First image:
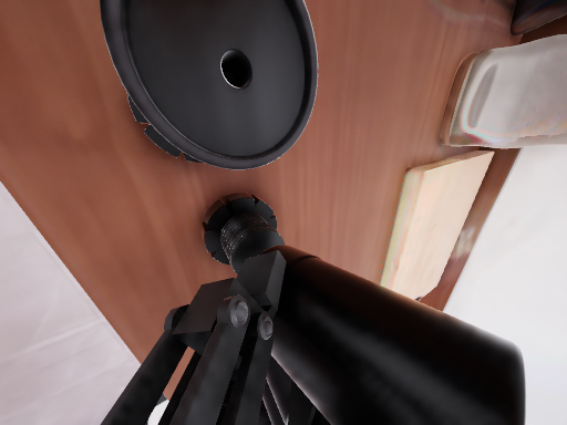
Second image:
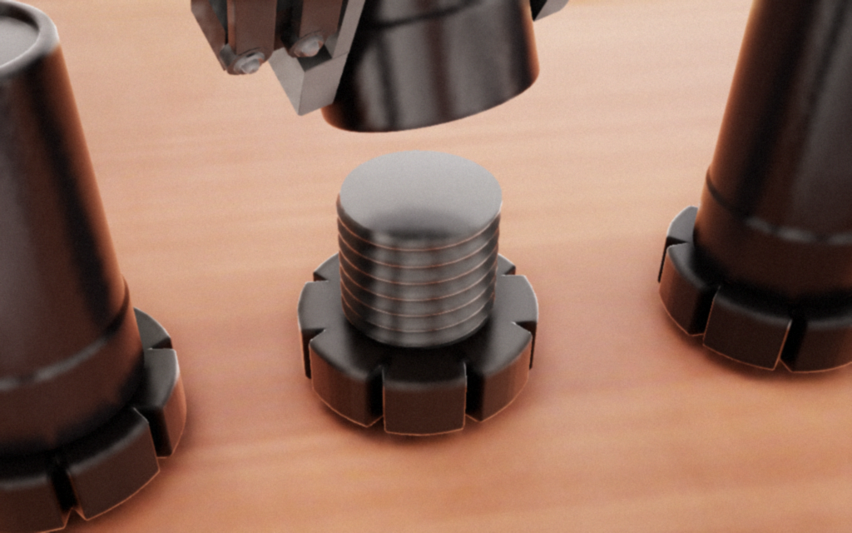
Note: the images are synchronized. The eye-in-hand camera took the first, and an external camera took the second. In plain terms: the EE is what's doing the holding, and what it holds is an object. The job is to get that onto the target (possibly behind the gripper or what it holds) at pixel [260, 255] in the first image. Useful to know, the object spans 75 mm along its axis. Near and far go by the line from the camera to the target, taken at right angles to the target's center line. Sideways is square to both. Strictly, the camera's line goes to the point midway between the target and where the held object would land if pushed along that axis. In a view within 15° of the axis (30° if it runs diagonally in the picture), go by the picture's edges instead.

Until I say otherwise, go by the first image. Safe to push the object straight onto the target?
No. Swing the object's back end 15° left and 6° away from the camera, pivoting on its leading end. Shift the object 2.9 mm right. Then slide it straight on.
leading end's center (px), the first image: (275, 285)
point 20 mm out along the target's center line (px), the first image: (275, 276)
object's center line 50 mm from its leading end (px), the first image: (375, 357)
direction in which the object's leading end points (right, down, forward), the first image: [-0.64, -0.12, 0.76]
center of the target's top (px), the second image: (420, 191)
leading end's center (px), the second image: (430, 91)
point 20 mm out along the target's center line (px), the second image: (421, 107)
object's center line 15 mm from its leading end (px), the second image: (414, 15)
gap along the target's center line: 24.6 mm
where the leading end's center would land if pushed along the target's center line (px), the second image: (428, 198)
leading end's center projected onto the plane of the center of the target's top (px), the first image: (256, 259)
